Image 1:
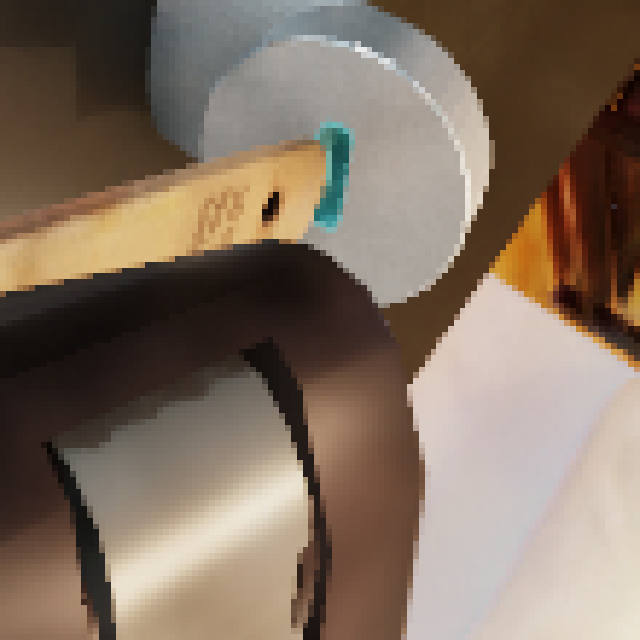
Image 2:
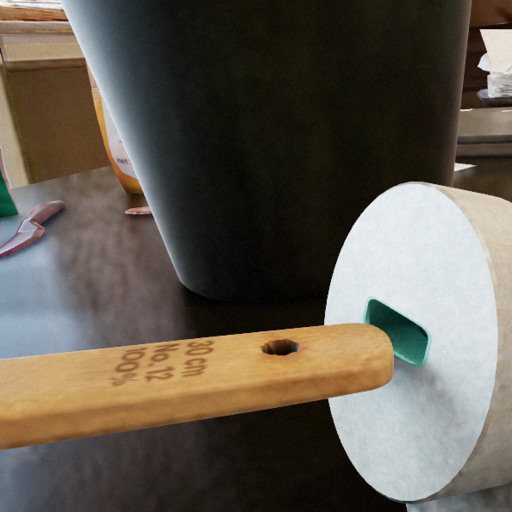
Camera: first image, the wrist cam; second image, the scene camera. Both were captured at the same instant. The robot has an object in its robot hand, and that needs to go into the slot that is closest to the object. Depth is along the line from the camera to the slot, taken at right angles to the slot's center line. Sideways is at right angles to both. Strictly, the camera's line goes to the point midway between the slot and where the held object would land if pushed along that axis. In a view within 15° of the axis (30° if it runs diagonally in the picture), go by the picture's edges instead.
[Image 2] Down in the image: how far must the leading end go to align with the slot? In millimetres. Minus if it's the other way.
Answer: -4
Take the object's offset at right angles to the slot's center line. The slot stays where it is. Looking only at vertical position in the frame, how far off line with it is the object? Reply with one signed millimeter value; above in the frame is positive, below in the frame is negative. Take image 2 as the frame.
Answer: -4 mm
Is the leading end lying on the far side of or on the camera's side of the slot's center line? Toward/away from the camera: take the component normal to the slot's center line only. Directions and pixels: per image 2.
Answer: camera's side
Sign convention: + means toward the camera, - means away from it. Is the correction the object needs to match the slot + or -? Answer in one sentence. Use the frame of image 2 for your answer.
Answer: The correction is -.
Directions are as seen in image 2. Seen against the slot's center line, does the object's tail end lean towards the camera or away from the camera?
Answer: away
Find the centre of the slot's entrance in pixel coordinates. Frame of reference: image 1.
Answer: (327, 175)
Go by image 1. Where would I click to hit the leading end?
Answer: (309, 184)
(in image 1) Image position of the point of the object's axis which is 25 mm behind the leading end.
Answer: (244, 208)
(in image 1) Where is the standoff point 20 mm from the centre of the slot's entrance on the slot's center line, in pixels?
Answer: (292, 226)
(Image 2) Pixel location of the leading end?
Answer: (387, 351)
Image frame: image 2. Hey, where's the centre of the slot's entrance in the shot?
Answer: (393, 331)
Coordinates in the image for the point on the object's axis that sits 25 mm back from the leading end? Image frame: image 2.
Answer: (253, 367)
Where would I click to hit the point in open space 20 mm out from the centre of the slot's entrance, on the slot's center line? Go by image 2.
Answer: (300, 331)
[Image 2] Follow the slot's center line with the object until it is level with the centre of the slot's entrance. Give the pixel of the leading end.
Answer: (395, 351)
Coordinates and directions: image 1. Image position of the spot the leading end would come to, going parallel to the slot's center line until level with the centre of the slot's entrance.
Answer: (312, 179)
